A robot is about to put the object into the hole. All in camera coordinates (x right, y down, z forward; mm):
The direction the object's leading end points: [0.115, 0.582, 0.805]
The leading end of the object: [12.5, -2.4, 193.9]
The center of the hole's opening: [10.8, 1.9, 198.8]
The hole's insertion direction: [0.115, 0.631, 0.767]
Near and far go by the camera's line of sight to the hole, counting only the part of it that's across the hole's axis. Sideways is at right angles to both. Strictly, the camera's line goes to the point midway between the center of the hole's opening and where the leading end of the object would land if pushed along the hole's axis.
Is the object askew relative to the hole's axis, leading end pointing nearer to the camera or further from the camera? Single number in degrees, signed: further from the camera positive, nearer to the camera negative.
4

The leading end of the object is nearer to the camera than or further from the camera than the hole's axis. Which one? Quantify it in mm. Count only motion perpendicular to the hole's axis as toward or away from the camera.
0.1 mm further

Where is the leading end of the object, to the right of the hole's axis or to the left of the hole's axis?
Right
